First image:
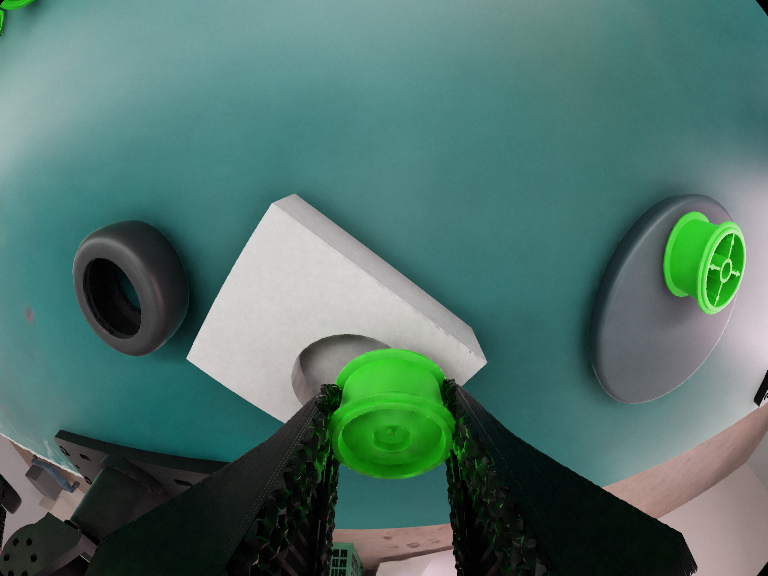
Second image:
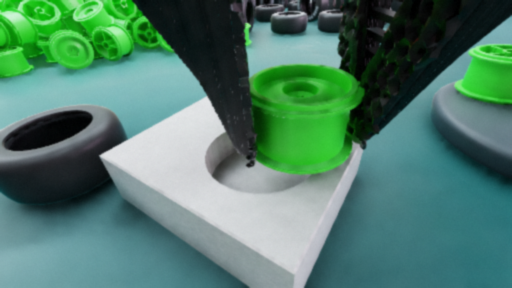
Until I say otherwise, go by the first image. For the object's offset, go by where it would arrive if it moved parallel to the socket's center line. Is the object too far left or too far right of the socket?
right

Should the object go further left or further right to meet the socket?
left

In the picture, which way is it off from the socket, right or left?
right
